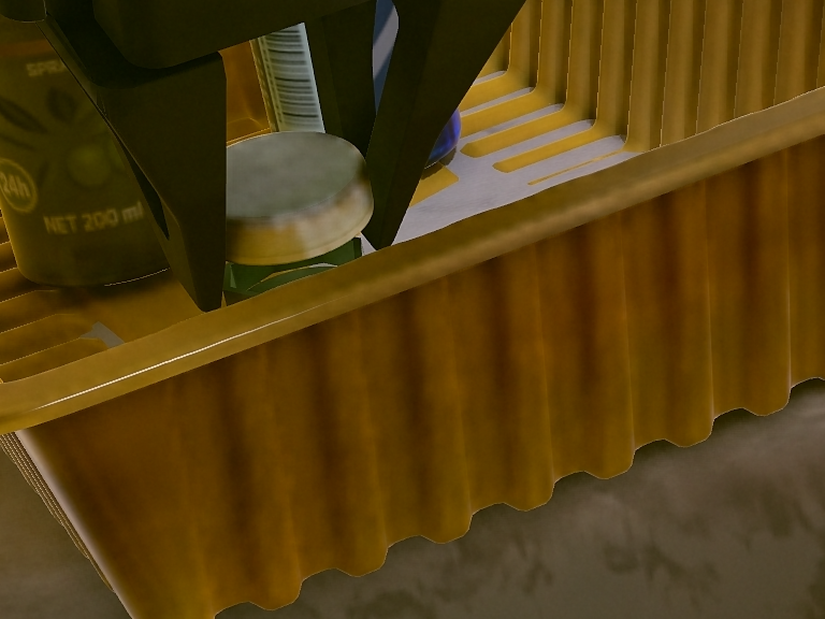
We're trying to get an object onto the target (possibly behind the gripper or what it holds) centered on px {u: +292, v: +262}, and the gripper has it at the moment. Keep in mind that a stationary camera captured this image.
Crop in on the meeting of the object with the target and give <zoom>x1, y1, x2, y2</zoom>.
<zoom>70, 100, 360, 390</zoom>
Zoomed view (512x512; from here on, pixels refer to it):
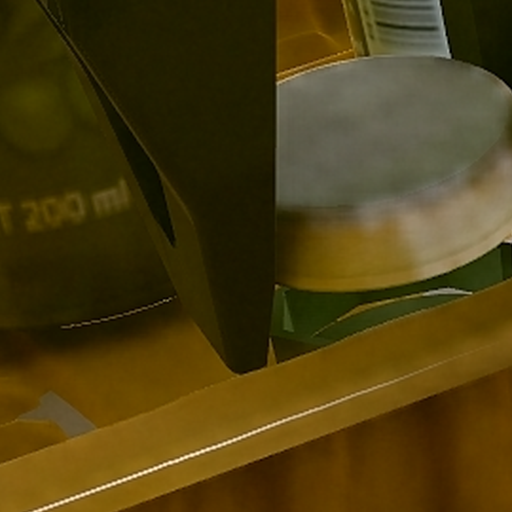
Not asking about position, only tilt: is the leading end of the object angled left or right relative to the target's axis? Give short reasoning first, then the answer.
Leading end at [377, 208]
10 mm back along its center line: [362, 122]
If it were straight, that would be at [356, 117]
The difference has a component of 4.6 px right
At about 10.04 px/mm, that's 4.6 / 10.04 = 0.5 mm
Its upper end leans asin(0.5 / 10) = 3° that way, so its leading end points left
Final answer: left
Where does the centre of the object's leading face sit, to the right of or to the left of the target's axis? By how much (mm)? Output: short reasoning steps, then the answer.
Leading end at [377, 208], target at [392, 287]
Gap along the axis ≈ 9.7 mm
Pushed straight on, it lands at [398, 294]
Its miss has a component of 4.0 px right
Scale that way ≈ 9.86 px/mm
Offset = 4.0 / 9.86 = 0.4 mm
Final answer: right, 0.4 mm
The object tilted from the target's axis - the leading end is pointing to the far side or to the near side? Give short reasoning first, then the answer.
Leading end at [377, 208]
10 mm back along its center line: [362, 122]
If it were straight, that would be at [356, 117]
The difference has a component of 5.0 px to the near side
At about 3.55 px/mm, that's 5.0 / 3.55 = 1.4 mm
Its upper end leans asin(1.4 / 10) = 8° that way, so its leading end points to the far side
Final answer: far side
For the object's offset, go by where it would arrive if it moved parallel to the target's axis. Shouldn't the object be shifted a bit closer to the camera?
No
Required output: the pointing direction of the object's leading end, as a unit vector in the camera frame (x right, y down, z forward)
[0.13, 0.84, 0.53]
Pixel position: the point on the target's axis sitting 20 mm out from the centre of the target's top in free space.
[349, 107]
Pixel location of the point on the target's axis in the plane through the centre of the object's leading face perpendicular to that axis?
[371, 201]
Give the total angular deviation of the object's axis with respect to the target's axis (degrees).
9 degrees
